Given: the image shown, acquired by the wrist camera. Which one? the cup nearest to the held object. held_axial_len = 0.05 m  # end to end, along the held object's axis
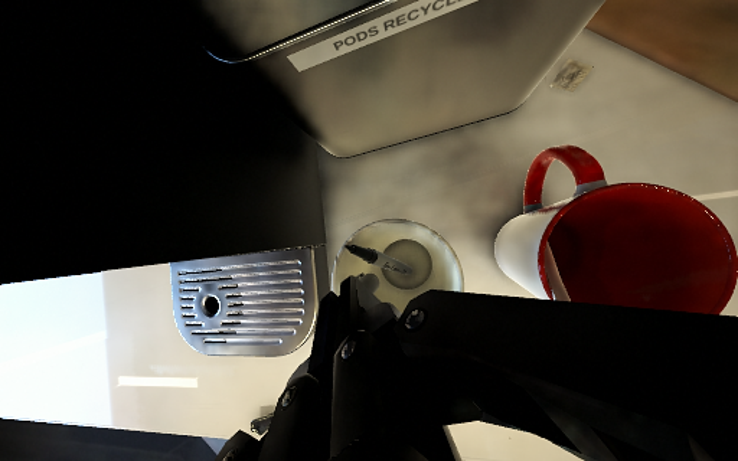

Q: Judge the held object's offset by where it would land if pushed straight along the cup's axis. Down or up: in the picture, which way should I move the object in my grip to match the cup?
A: down

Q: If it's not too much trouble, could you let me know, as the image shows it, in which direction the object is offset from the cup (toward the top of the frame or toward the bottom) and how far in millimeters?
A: Toward the top of the frame, 3.3 mm

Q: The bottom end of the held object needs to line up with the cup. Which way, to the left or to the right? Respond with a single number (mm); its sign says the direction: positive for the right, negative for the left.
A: 12.8

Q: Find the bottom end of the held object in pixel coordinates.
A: (370, 283)

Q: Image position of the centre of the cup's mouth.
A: (393, 284)

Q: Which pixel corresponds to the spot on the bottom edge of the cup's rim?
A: (393, 346)

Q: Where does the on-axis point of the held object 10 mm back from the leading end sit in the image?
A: (366, 285)

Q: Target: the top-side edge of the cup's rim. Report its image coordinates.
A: (393, 221)

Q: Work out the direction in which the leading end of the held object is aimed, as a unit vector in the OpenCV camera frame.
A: [0.20, 0.06, 0.98]

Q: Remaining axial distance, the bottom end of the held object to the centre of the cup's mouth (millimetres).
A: Unclear when looking along the axis: roughly 3 to 19 mm. A look from the side would help.

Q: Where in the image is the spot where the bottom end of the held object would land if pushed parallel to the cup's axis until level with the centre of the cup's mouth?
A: (374, 278)
